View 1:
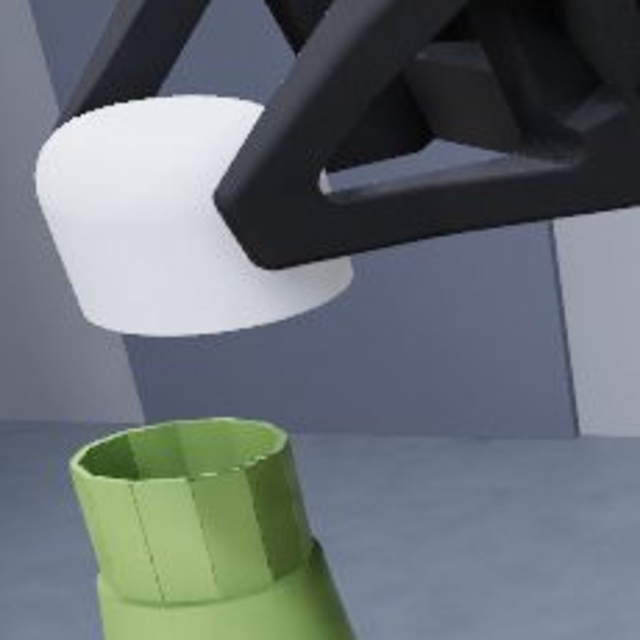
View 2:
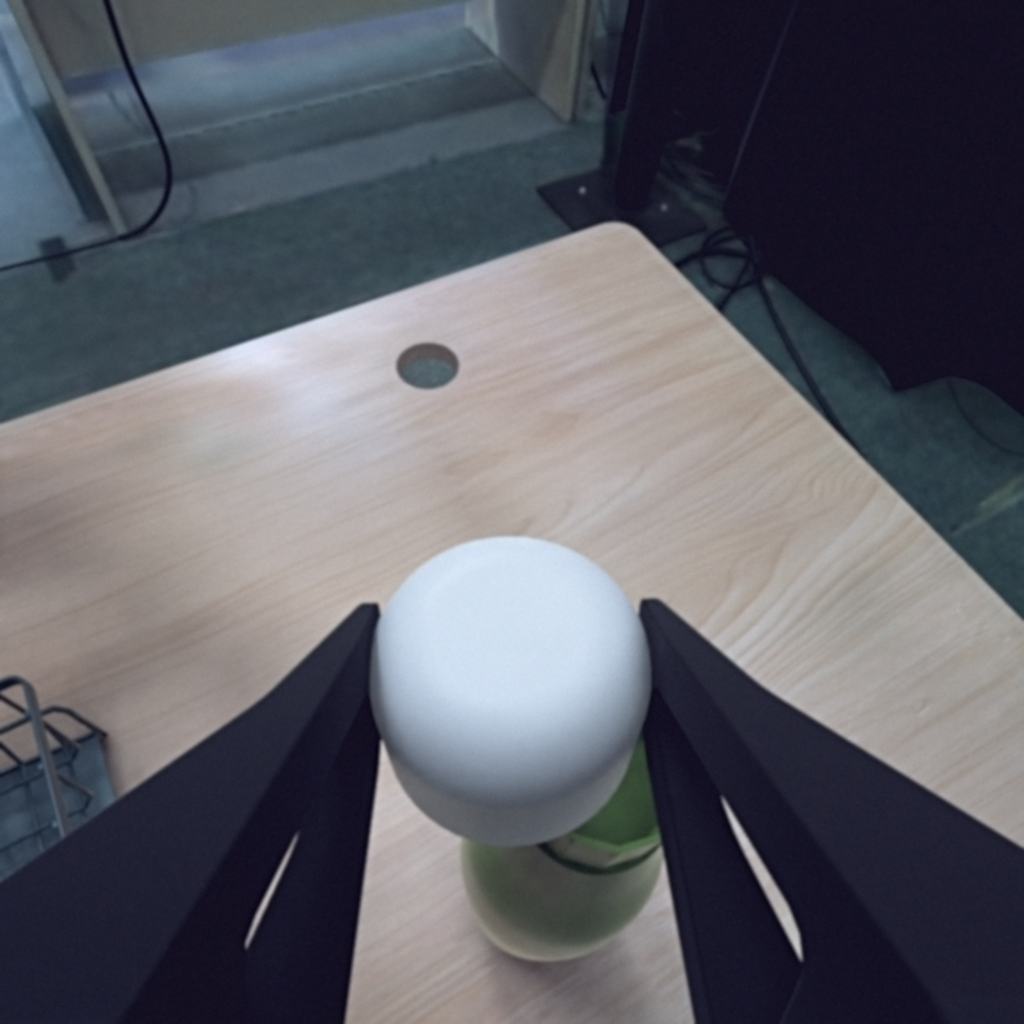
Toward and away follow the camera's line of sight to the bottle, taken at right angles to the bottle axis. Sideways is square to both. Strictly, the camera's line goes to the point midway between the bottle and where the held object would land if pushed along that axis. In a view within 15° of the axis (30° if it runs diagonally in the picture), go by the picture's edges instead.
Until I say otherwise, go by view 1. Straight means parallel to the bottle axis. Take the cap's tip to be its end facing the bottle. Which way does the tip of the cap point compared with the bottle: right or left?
Right
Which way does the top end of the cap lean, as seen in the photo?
Left
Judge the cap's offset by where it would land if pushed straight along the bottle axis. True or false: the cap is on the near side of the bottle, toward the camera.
True
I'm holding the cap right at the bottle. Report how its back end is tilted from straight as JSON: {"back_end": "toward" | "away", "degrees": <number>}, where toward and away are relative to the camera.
{"back_end": "toward", "degrees": 5.2}
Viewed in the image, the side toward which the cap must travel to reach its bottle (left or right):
Left
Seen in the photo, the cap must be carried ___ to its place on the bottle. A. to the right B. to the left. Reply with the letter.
B
